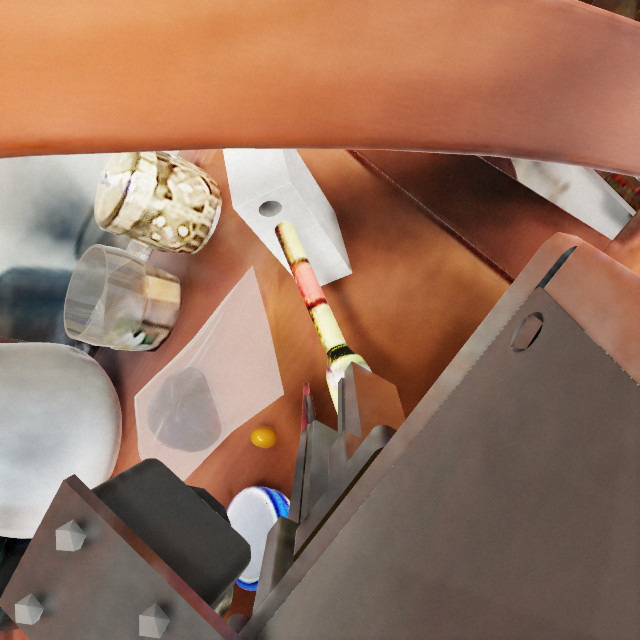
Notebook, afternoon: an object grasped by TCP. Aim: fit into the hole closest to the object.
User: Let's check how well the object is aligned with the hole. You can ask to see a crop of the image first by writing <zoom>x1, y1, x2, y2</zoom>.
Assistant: <zoom>200, 150, 380, 330</zoom>
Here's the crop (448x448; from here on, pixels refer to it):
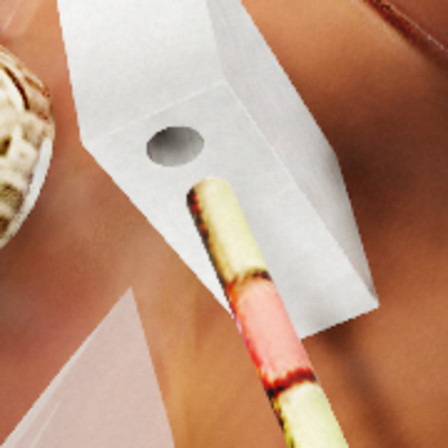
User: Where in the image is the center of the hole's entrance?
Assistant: [175, 146]
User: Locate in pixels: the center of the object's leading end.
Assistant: [205, 188]
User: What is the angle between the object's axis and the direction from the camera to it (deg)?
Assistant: 51°
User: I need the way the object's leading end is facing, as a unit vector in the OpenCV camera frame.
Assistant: [-0.35, -0.80, 0.48]
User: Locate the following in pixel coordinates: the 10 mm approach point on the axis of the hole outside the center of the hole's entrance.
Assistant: [185, 194]
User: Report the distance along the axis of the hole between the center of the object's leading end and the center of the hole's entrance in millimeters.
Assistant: 20.3 mm
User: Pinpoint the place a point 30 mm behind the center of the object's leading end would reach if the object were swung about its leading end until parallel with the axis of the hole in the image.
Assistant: [243, 356]
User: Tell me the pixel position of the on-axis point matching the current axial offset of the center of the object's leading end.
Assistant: [196, 245]
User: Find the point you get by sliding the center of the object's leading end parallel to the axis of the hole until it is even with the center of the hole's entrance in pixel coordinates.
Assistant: [182, 87]
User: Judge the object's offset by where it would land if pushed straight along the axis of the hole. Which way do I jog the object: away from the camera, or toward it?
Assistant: away
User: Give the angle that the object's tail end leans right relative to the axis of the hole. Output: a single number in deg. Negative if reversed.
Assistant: 8
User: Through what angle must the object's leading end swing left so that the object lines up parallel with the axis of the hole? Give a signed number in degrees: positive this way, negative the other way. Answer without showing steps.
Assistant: -8
